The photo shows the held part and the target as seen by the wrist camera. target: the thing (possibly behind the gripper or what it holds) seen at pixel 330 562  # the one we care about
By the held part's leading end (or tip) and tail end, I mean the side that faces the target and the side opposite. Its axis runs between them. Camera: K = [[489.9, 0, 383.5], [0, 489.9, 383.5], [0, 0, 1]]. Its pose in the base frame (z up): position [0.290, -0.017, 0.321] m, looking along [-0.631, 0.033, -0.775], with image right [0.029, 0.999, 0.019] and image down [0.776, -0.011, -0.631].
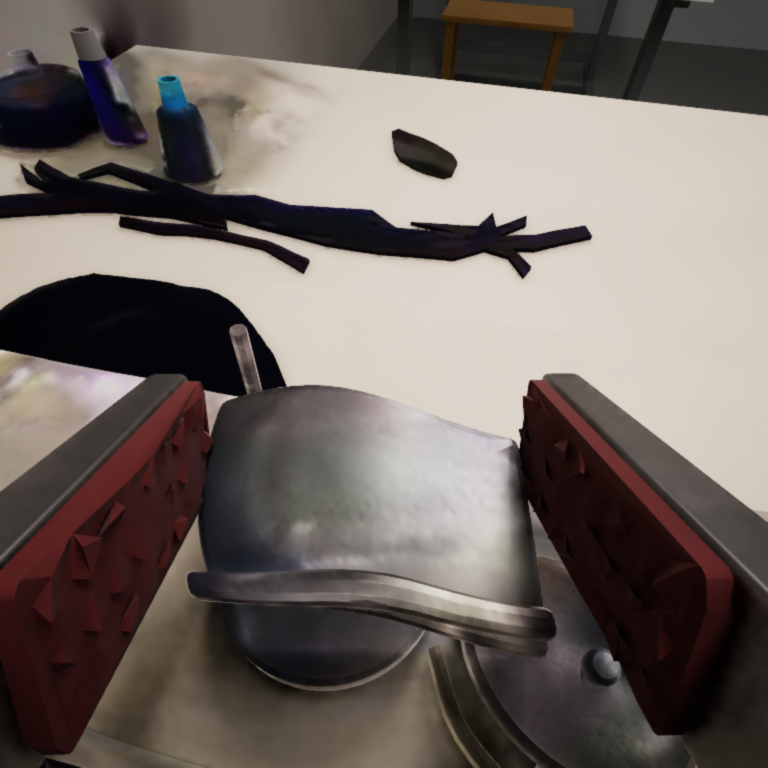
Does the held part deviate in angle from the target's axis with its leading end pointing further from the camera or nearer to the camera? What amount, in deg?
Further, 15.9 degrees
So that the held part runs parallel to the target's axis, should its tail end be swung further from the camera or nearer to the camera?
Further
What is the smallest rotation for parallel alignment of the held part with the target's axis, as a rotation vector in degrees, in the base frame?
[0, -16, 0]
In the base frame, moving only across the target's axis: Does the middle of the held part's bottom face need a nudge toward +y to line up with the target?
No
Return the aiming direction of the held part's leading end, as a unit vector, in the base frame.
[-0.27, 0.00, -0.96]
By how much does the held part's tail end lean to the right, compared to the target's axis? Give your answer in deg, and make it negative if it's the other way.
-1.4
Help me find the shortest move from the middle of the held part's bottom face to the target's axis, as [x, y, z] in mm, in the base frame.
[-0.2, -8.0, 0.0]
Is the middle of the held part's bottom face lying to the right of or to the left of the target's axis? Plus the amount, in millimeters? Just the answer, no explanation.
Right, 7.9 mm
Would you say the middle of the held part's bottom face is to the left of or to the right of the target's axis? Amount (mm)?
Right, 7.9 mm
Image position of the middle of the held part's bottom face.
[373, 500]
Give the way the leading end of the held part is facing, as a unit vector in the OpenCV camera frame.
[-0.03, 0.39, 0.92]
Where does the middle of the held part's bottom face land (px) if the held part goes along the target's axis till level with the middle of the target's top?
[373, 563]
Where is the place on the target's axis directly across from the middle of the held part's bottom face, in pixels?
[318, 500]
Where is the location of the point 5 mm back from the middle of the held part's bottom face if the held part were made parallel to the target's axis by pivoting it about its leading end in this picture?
[373, 484]
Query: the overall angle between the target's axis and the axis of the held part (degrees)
15.9 degrees
